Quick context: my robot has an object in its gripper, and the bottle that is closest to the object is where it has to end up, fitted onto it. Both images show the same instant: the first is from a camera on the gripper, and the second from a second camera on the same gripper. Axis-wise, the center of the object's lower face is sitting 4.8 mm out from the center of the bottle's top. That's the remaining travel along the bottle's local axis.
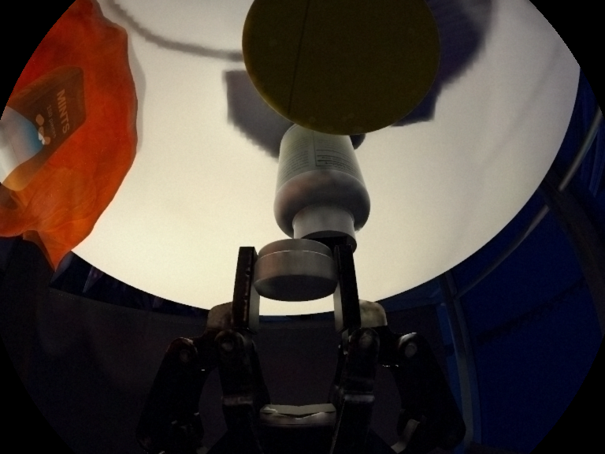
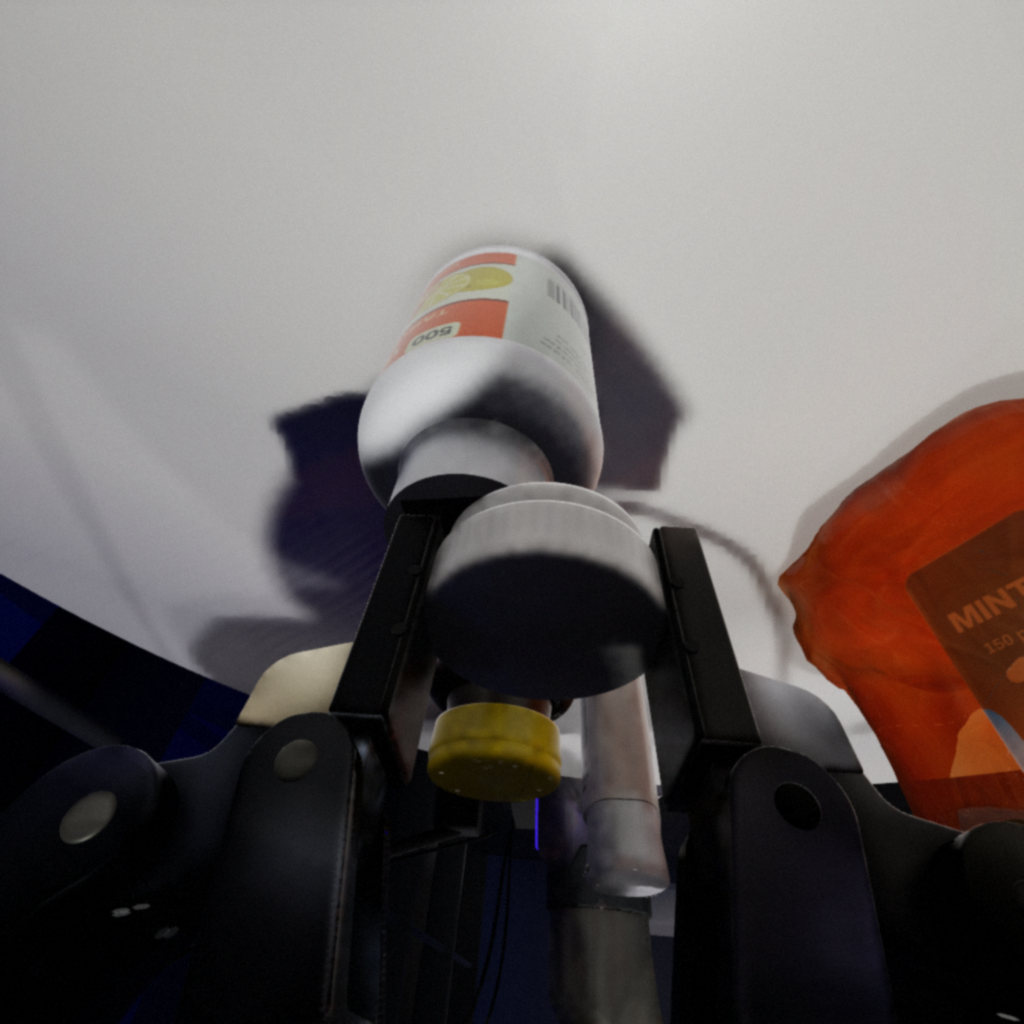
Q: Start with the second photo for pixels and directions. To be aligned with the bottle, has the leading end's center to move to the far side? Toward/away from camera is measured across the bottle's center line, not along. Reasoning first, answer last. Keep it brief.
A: The second photo: leading end at (545, 560), bottle at (466, 538)
The first photo: leading end at (295, 257), bottle at (325, 249)
Let g be the gap along the axis, d the offset away from the second photo's camera, and s the offset to the right in the second photo
s ≈ 15.2 mm
In the second photo it looks 1.6 mm out along the axis: 0.73 g + 0.68 d - 0.07 s = 1.6
In the first photo it looks 3.0 mm out along the axis: 0.85 g - 0.51 d - 0.11 s = 3.0
Solving: g = 4.8 mm, d = -1.2 mm
Answer: yes

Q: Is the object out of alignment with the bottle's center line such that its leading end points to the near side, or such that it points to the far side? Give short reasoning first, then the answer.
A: Leading end at (545, 560)
10 mm back along its center line: (543, 603)
If it were straight, that would be at (544, 605)
The difference has a component of 1.7 px to the near side
At about 3.58 px/mm, that's 1.7 / 3.58 = 0.5 mm
Its tail end leans asin(0.5 / 10) = 3° that way, so its leading end points to the far side
Answer: far side

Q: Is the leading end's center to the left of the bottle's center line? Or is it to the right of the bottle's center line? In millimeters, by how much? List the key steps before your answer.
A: Leading end at (545, 560), bottle at (466, 538)
Gap along the axis ≈ 4.8 mm
Pushed straight on, it lands at (545, 541)
Its miss has a component of 79.0 px right
Scale that way ≈ 5.2 px/mm
Offset = 79.0 / 5.2 = 15.2 mm
Answer: right, 15.2 mm

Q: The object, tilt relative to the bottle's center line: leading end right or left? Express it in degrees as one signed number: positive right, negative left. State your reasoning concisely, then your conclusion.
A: Leading end at (545, 560)
10 mm back along its center line: (543, 603)
If it were straight, that would be at (544, 605)
The difference has a component of 1.2 px left
At about 5.9 px/mm, that's 1.2 / 5.9 = 0.2 mm
Its tail end leans asin(0.2 / 10) = 1° that way, so its leading end points right
Answer: +1
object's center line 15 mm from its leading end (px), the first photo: (295, 286)
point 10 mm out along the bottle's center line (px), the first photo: (326, 266)
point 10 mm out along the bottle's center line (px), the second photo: (459, 578)
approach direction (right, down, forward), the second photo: [0.06, -0.68, 0.73]
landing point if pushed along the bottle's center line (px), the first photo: (295, 249)

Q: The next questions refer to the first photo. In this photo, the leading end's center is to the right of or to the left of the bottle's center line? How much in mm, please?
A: left, 15.2 mm

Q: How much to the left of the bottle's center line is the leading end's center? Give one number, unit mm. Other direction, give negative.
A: +15.2
